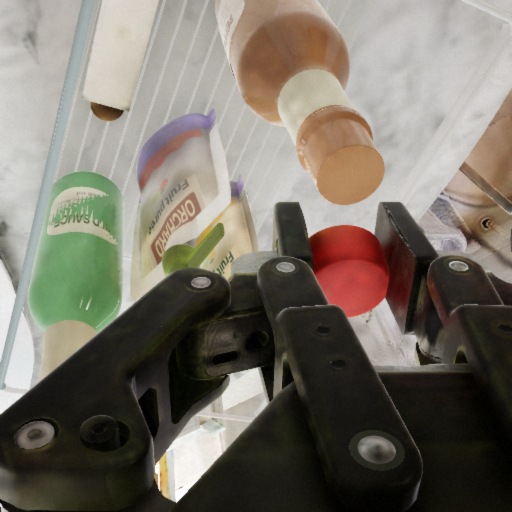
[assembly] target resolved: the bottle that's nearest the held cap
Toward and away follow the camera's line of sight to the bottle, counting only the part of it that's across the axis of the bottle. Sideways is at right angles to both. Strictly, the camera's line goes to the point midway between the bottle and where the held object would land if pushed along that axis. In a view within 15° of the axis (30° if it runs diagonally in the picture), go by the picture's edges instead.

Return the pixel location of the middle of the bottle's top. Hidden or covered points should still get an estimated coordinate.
[350, 176]
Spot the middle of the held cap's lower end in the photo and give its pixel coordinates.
[338, 258]
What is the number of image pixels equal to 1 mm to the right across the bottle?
3.2
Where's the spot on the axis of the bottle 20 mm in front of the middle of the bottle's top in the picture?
[368, 212]
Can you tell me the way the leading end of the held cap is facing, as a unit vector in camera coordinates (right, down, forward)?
[-0.03, -0.69, 0.72]
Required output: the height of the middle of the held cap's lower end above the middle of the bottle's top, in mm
30.7 mm
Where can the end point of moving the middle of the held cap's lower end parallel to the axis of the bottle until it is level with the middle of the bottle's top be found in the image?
[314, 197]
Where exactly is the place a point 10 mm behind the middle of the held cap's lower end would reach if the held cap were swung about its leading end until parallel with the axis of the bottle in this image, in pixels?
[348, 281]
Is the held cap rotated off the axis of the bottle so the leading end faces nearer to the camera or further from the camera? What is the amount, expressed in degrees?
0 degrees
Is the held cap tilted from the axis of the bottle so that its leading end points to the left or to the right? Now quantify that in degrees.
Right, 8 degrees
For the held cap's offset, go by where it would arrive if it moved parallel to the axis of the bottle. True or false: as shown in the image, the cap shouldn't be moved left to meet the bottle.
True
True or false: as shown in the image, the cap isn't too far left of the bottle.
False
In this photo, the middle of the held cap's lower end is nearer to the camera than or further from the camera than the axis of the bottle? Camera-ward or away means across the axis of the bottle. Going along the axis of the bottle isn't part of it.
Further
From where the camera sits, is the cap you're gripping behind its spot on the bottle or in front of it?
Behind
